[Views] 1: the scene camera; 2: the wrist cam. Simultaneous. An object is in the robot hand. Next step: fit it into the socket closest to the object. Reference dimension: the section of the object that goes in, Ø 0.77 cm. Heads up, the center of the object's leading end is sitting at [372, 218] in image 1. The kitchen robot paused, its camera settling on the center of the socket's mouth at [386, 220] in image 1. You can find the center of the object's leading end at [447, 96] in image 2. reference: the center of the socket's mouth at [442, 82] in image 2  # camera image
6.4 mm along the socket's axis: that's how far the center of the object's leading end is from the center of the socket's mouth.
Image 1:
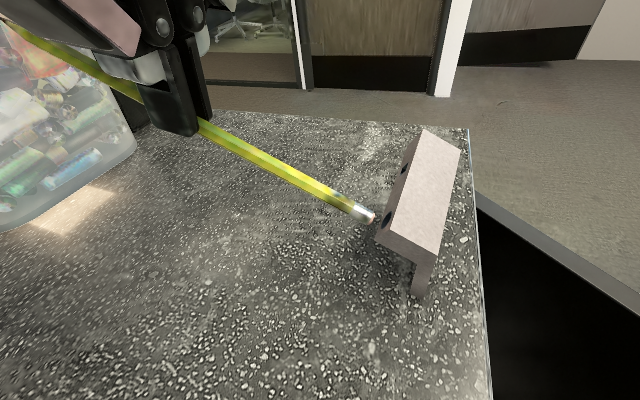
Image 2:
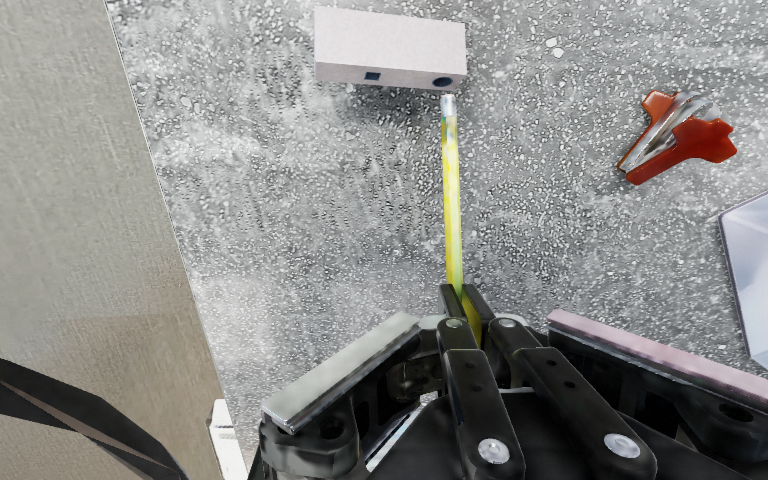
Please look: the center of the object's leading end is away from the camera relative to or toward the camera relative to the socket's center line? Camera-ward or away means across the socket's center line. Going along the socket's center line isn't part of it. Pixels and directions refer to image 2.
away
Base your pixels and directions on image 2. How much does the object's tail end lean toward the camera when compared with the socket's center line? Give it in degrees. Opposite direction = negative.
-1
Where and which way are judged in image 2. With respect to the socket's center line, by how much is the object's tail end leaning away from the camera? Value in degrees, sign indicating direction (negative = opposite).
1
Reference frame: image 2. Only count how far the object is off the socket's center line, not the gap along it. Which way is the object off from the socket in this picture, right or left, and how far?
Right, 2.1 mm
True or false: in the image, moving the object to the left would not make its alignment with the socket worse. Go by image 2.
True
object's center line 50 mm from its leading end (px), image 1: [280, 169]
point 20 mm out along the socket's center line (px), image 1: [350, 200]
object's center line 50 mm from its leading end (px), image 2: [450, 198]
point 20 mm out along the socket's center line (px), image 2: [444, 122]
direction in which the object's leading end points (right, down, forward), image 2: [-0.02, -1.00, 0.05]
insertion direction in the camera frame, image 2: [-0.03, -1.00, 0.07]
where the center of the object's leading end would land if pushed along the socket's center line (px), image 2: [446, 83]
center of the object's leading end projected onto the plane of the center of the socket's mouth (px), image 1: [383, 225]
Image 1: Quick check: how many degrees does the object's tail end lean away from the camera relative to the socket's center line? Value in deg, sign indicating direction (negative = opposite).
1
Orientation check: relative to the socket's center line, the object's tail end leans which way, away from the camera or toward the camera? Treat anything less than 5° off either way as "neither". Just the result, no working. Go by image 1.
neither
